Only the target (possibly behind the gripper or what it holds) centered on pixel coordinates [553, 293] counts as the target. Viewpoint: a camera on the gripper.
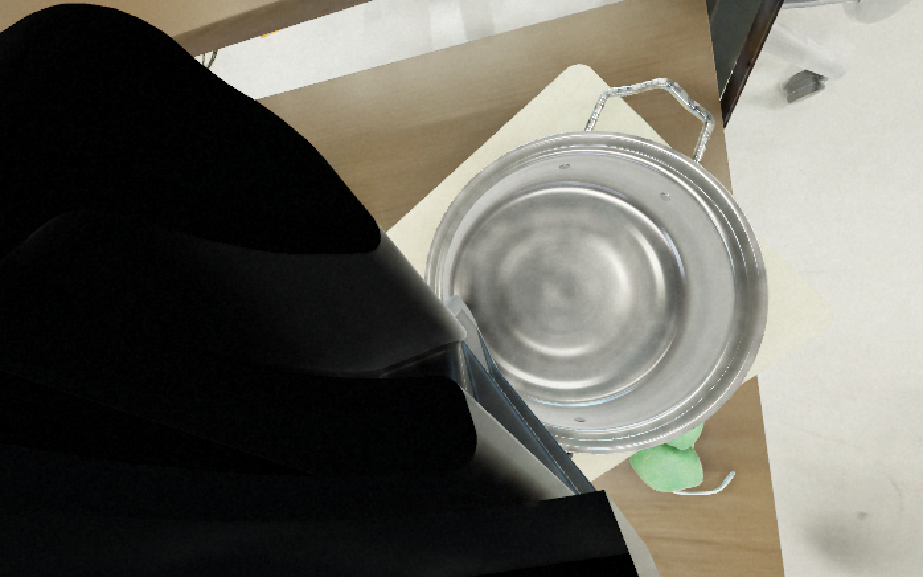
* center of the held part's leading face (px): x=560, y=292
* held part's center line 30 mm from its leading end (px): x=583, y=288
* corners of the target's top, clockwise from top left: x=337, y=274, x=580, y=55, x=846, y=318, x=527, y=525
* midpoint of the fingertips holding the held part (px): x=449, y=308
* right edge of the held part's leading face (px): x=678, y=292
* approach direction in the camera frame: [0.22, 0.01, 0.98]
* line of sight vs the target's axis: 8.1°
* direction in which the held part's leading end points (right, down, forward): [0.16, 0.06, 0.99]

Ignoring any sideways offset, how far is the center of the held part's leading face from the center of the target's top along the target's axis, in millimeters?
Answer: Can't tell exactly from nearly end-on: roughly 11 to 28 mm. A side view would settle it.
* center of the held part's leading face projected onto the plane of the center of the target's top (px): x=553, y=291

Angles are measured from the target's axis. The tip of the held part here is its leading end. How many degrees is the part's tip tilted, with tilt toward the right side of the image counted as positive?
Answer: -3.5°

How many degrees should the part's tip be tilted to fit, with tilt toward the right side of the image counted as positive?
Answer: 3.5°

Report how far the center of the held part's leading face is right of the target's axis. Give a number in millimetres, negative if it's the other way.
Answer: 0

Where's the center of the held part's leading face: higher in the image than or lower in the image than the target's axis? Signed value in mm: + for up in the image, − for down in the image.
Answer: 1

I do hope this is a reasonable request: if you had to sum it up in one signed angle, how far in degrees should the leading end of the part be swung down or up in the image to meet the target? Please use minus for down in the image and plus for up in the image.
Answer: +3.1°

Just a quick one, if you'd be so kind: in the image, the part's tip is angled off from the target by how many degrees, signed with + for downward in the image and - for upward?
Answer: +3.1°
